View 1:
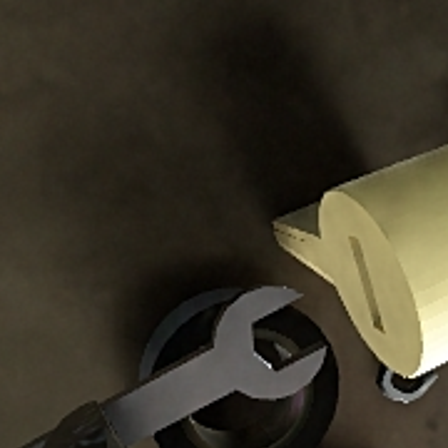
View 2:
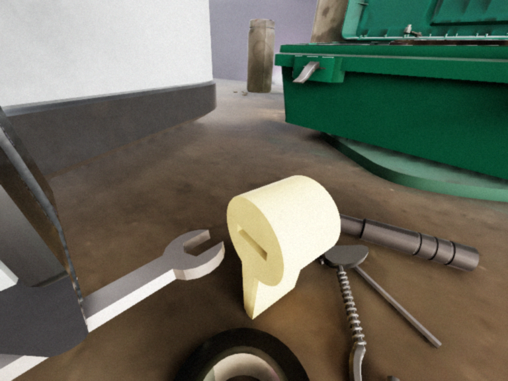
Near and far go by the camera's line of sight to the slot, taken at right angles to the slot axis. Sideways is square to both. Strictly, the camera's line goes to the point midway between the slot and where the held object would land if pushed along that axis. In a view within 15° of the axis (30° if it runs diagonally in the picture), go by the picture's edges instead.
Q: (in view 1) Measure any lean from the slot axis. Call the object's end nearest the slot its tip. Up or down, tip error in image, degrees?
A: Up 3°

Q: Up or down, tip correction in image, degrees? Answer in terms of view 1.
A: Down 3°

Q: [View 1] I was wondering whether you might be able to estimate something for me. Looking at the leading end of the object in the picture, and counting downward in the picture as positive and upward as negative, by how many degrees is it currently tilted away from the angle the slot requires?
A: -3°

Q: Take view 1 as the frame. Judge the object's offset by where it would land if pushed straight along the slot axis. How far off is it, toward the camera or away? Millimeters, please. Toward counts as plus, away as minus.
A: +8 mm

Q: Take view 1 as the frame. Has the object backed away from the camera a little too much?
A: No

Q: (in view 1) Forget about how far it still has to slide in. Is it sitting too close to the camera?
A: Yes

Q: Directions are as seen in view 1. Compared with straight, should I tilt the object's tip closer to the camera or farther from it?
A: Farther from the camera.

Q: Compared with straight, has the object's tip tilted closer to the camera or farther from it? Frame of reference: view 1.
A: Closer to the camera.

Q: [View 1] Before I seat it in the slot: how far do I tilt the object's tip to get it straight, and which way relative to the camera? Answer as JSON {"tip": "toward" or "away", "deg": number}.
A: {"tip": "away", "deg": 4}

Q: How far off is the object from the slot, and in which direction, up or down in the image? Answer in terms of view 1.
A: 2 mm down

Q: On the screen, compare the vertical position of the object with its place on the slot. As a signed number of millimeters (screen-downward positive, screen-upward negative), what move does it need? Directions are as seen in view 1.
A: -2 mm

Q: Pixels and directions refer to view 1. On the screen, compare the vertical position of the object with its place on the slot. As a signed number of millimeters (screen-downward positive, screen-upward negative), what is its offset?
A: +2 mm
